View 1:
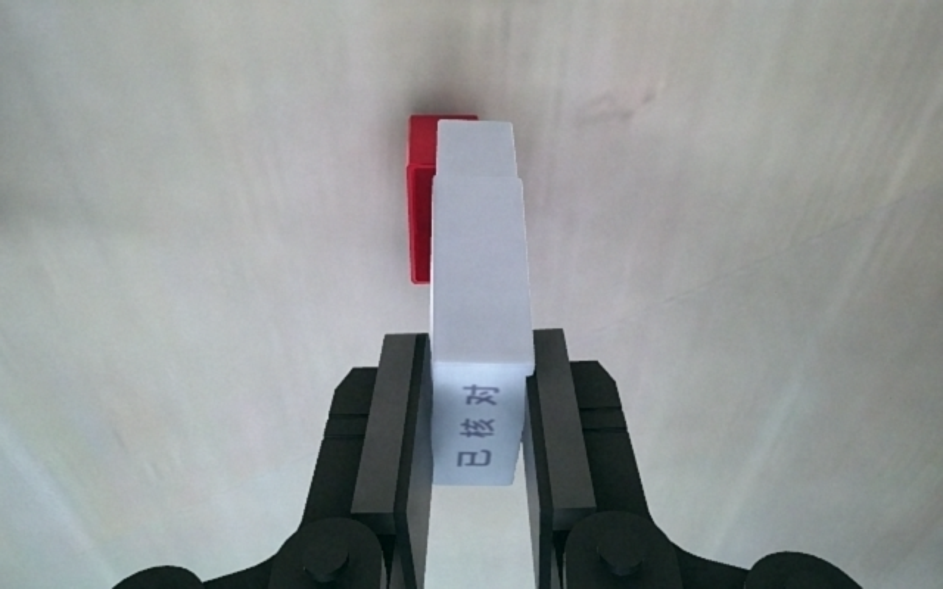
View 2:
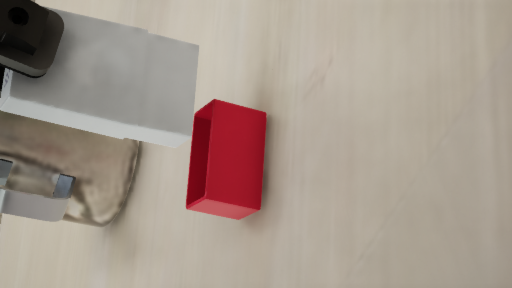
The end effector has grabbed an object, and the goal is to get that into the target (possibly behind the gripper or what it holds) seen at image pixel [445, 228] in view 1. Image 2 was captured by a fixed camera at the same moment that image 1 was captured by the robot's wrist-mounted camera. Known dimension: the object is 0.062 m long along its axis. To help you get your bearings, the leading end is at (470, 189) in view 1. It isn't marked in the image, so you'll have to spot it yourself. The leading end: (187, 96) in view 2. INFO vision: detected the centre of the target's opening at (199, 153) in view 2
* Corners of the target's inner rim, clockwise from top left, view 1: (410, 167), (480, 167), (475, 281), (414, 282)
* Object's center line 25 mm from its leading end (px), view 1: (472, 269)
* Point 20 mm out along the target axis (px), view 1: (446, 285)
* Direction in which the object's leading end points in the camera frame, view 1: [-0.02, -0.71, 0.70]
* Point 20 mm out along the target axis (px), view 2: (146, 141)
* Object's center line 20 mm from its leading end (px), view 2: (133, 84)
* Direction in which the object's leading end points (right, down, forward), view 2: [0.89, 0.19, 0.41]
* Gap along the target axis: 9 mm
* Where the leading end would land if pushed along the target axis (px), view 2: (210, 102)
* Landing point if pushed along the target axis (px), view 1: (469, 166)
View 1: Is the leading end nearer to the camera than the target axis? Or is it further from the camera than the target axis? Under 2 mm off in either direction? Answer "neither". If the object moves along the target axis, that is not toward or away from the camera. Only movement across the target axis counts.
Nearer
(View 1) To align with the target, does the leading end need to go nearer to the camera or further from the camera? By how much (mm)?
Further, 18 mm
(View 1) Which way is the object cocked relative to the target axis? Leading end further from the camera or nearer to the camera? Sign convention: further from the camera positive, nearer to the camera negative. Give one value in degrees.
-1
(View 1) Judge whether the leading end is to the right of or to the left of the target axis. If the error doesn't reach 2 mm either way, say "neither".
Right
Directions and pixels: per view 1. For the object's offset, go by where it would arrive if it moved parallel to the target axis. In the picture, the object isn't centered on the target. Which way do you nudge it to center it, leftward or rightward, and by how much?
Leftward, 6 mm
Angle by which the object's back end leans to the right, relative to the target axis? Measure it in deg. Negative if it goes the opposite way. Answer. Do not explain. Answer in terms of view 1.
-1
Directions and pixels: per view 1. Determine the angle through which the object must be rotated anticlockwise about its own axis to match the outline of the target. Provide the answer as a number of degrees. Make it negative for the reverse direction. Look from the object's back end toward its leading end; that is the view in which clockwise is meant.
2
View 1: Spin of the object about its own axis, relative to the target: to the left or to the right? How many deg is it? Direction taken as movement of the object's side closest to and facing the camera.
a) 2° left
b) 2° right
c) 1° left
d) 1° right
b
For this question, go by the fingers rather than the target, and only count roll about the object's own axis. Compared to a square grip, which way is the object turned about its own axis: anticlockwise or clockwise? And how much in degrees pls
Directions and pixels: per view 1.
Clockwise, 6°
